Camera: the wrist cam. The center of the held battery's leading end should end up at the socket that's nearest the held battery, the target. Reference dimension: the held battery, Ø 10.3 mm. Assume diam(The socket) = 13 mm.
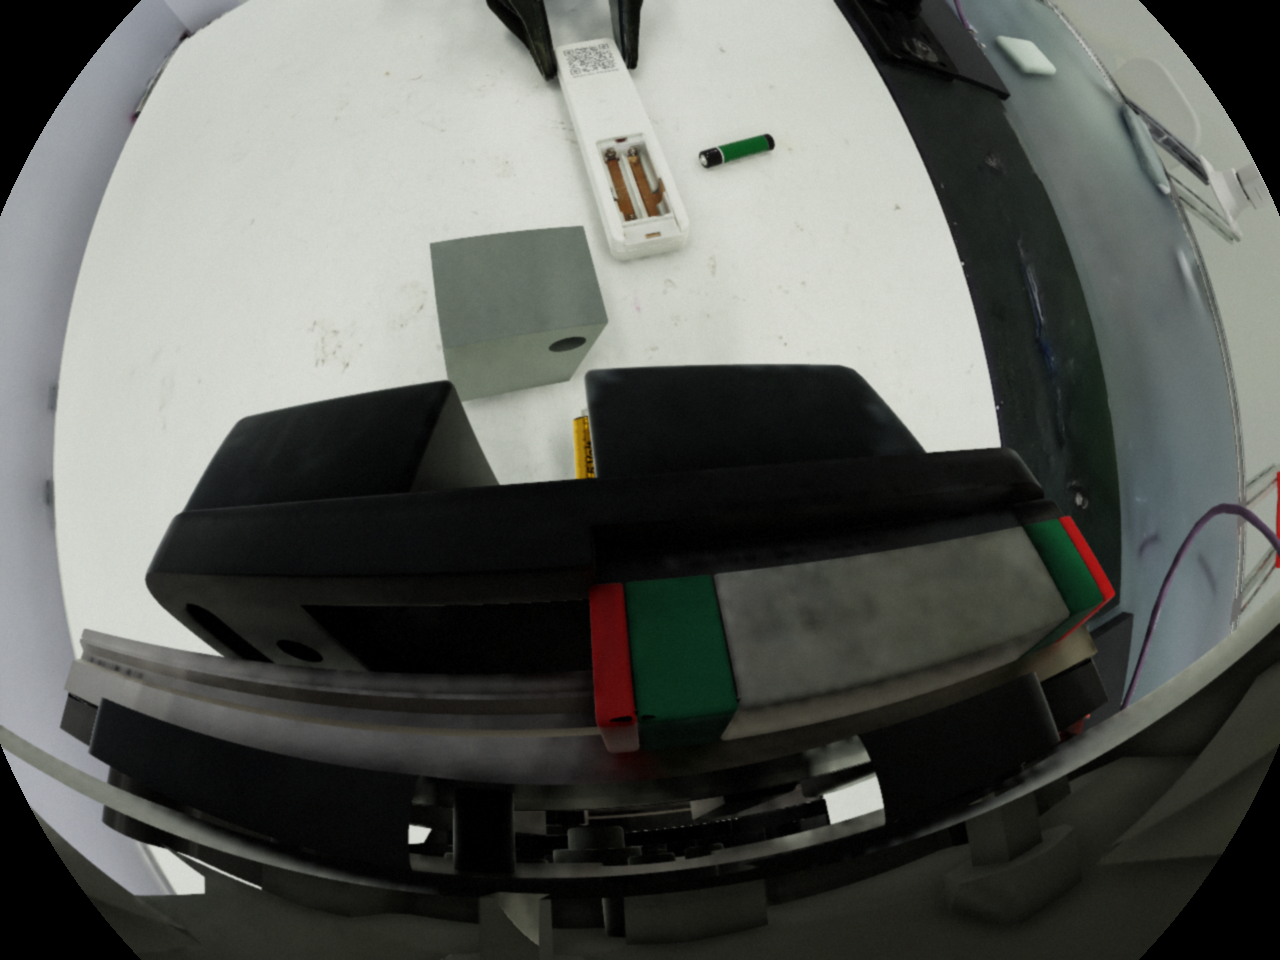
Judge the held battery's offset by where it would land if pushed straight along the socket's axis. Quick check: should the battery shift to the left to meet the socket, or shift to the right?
It should shift to the left.

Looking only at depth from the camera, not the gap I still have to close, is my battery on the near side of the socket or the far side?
It's on the far side.

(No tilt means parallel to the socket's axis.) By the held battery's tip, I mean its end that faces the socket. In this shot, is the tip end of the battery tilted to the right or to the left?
It's tilted to the right.

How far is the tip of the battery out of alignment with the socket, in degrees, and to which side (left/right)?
10 degrees, right

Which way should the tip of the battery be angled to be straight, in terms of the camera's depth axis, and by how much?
Toward the camera, 5°

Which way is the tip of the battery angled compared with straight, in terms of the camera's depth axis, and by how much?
Away from the camera, 5°
